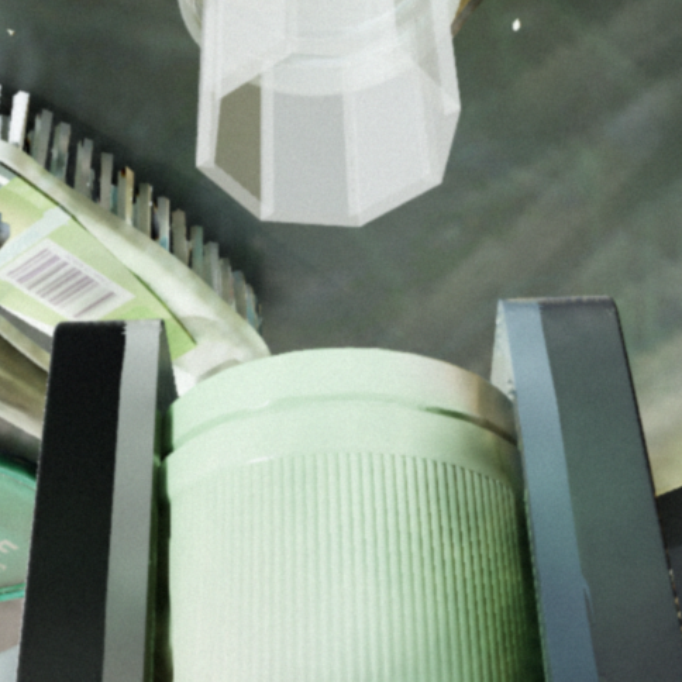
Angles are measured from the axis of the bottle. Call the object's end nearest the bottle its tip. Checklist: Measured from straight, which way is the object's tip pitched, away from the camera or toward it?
The tip is pitched 6° toward the camera.
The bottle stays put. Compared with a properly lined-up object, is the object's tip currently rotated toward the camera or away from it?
The tip is rotated 6° toward the camera.
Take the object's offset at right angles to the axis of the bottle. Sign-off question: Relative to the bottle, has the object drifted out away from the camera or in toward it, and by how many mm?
Out away from the camera, 5.3 mm
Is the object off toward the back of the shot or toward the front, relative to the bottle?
Toward the back
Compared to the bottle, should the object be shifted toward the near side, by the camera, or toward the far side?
Toward the near side, 5.3 mm.
